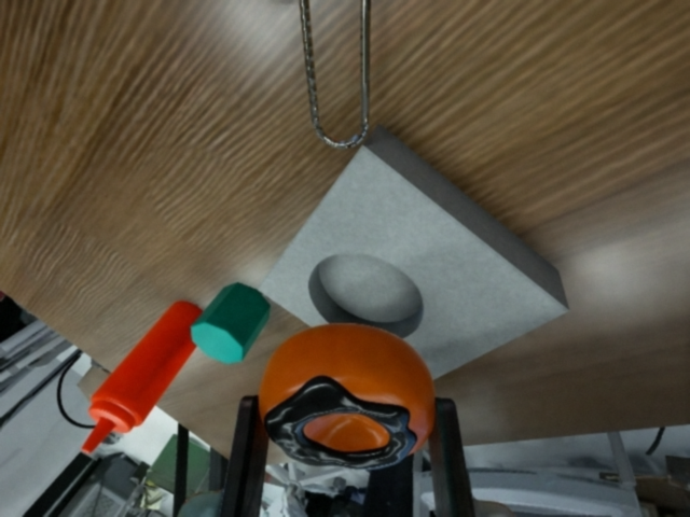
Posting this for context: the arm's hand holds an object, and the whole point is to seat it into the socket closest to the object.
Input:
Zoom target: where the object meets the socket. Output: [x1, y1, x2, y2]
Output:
[200, 130, 560, 490]
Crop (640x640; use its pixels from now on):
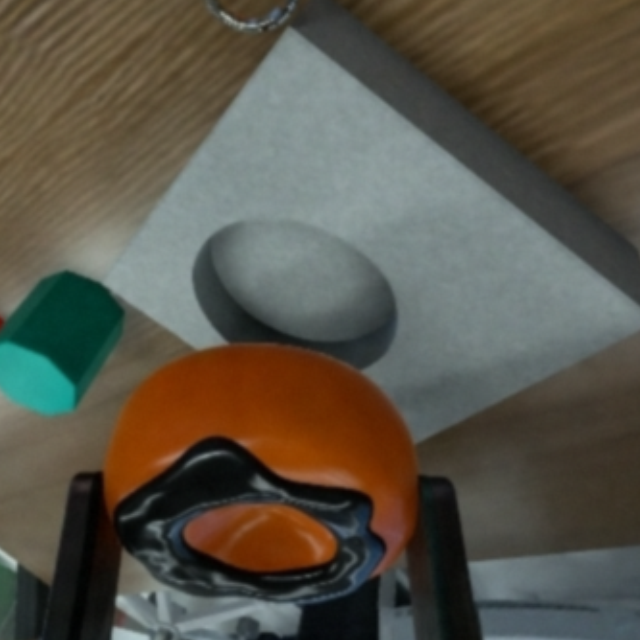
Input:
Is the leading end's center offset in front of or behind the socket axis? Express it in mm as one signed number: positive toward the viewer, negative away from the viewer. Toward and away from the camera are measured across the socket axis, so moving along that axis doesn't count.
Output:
18
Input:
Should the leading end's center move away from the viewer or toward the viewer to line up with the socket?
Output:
away
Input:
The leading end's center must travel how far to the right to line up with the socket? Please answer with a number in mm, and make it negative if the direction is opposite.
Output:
-4
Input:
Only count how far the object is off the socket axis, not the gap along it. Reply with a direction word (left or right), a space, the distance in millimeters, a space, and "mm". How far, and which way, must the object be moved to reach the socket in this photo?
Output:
left 4 mm
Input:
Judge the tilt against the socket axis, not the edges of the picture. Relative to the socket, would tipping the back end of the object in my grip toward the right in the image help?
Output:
No
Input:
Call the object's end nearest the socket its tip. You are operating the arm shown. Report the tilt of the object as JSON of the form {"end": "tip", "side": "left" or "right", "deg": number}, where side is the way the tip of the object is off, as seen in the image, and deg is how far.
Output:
{"end": "tip", "side": "left", "deg": 15}
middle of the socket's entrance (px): [291, 304]
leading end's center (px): [264, 425]
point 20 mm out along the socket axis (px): [272, 354]
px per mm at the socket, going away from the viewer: 2.4
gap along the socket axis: 53 mm
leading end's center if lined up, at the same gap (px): [233, 461]
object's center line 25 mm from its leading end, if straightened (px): [225, 537]
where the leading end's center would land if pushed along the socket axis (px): [318, 266]
